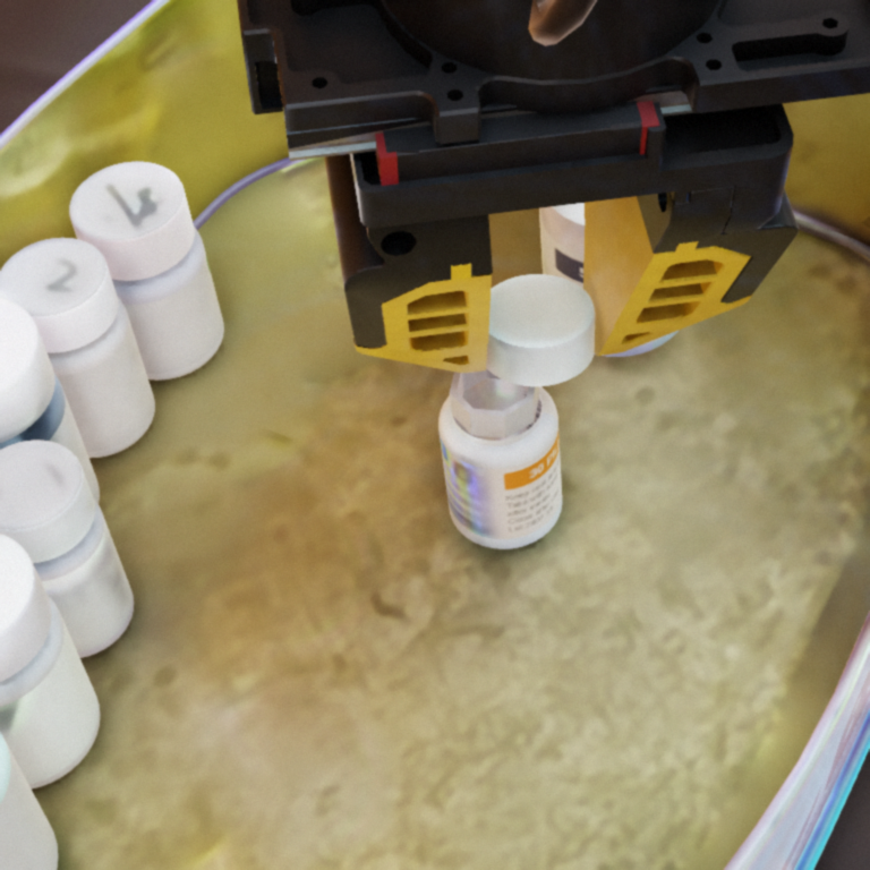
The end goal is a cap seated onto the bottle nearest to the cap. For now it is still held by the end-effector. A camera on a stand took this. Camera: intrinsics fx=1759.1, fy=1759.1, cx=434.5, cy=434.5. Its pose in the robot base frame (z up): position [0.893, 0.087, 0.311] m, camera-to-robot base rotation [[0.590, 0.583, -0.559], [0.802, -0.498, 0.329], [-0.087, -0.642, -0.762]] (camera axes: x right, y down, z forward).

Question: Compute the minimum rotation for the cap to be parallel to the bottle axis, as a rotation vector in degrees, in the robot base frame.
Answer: [6, 4, 0]
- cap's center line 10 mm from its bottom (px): [536, 312]
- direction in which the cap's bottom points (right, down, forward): [0.05, 0.73, 0.68]
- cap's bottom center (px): [536, 350]
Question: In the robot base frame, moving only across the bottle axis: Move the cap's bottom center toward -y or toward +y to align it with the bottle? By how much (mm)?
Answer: -y, 10 mm
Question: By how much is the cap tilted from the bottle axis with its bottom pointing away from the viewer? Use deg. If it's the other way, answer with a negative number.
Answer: -7
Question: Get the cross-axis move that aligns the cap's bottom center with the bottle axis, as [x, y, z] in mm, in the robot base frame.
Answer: [-2.2, -9.8, 0.0]
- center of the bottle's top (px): [494, 383]
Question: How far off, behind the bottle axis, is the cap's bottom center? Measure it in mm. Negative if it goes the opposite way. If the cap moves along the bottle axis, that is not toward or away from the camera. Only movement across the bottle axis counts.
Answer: 4
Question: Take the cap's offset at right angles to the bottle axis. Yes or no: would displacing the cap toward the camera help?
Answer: Yes
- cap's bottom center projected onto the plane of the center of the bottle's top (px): [537, 366]
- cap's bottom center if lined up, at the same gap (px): [493, 366]
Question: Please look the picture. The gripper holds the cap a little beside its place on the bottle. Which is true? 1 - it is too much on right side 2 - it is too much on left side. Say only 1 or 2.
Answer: 1
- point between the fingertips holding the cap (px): [535, 340]
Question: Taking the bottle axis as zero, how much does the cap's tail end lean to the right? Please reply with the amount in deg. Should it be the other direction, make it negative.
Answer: 2
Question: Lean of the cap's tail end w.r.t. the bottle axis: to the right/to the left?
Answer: right
